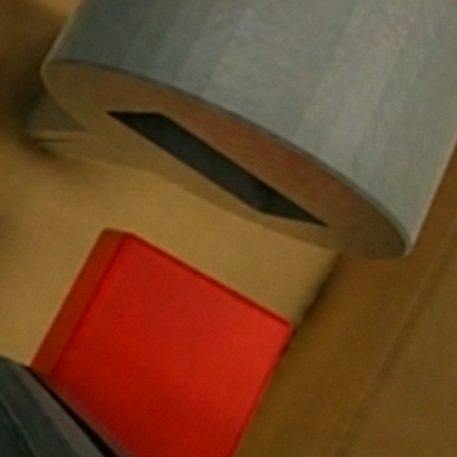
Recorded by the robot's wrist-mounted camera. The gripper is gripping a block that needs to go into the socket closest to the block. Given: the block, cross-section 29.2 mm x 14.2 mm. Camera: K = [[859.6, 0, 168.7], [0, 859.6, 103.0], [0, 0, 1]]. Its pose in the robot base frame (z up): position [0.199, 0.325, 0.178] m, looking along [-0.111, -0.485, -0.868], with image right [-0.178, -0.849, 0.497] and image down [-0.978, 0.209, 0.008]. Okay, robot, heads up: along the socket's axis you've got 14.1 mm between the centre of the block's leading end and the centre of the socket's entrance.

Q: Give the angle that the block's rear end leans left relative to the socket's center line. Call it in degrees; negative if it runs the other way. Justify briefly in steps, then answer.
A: Leading end at [197, 273]
20 mm back along its center line: [134, 399]
If it were straight, that would be at [136, 400]
The difference has a component of 2.1 px left
At about 7.06 px/mm, that's 2.1 / 7.06 = 0.3 mm
Its rear end leans asin(0.3 / 20) = 1° that way, so its leading end points right
Answer: 1
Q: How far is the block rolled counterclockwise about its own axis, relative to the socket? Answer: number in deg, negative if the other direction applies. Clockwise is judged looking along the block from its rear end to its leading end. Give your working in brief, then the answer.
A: Across its leading end, its midline runs from [114, 226] to [276, 317]
Matched to the socket, that would run from [122, 228] to [266, 313]
So it's rolled about 12° counterclockwise
Answer: 12
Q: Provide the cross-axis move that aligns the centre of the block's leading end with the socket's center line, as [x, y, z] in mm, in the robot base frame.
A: [4.7, 5.1, 3.1]
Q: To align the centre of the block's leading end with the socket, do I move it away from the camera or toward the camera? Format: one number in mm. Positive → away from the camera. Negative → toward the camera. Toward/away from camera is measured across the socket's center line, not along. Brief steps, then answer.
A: Leading end at [197, 273], socket at [216, 169]
Gap along the axis ≈ 14.1 mm
Pushed straight in, it lands at [238, 189]
Its miss has a component of 8.7 px away from the camera
Scale that way ≈ 1.36 px/mm
Offset = 8.7 / 1.36 = 6.4 mm
Answer: -6.4
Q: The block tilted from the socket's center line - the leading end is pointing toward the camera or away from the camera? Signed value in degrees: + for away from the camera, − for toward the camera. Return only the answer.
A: -1
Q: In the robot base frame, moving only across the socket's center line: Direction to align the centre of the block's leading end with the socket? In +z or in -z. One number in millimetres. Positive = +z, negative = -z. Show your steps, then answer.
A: Move right ≈ -4.2 mm, along [-0.57, -0.62, 0.53]
Move away from the camera ≈ -6.4 mm, along [-0.36, -0.39, -0.85]
z: -4.2 × 0.53 + -6.4 × -0.85 = 3.2 mm
Answer: 3.2
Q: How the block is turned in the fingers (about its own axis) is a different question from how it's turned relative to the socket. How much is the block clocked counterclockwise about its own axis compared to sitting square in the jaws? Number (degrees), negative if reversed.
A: 12
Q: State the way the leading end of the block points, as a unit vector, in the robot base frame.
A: [0.73, -0.68, 0.03]
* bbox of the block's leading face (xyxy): [102, 224, 297, 325]
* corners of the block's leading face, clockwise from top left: [102, 224], [128, 229], [297, 325], [257, 310]
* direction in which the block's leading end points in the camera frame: [0.46, -0.86, 0.23]
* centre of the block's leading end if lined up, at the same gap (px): [173, 256]
